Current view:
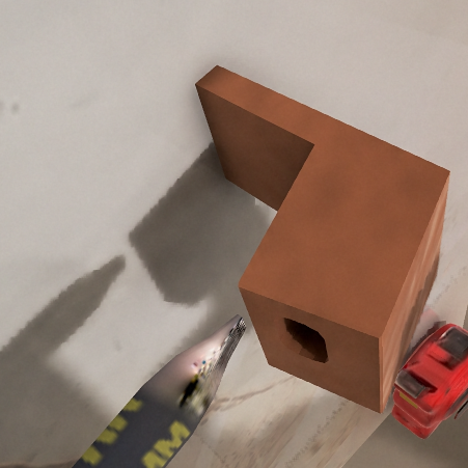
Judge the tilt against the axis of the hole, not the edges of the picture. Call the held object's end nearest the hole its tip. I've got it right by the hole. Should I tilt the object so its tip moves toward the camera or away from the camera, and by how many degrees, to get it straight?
Tip away from the camera, 4°
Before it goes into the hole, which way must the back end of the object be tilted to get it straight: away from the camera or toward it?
The back end must be tilted 4° toward the camera.
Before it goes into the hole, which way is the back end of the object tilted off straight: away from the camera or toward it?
The back end is tilted 4° away from the camera.
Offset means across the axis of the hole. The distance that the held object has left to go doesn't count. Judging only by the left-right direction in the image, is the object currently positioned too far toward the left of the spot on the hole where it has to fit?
Yes
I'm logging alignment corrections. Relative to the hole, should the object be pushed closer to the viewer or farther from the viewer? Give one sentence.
It should be pushed farther from the viewer.
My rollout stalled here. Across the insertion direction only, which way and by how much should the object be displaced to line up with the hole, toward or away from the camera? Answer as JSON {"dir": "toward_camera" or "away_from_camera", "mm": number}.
{"dir": "away_from_camera", "mm": 6.1}
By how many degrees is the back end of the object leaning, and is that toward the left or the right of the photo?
11°, toward the left.
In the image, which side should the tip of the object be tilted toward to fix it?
Left
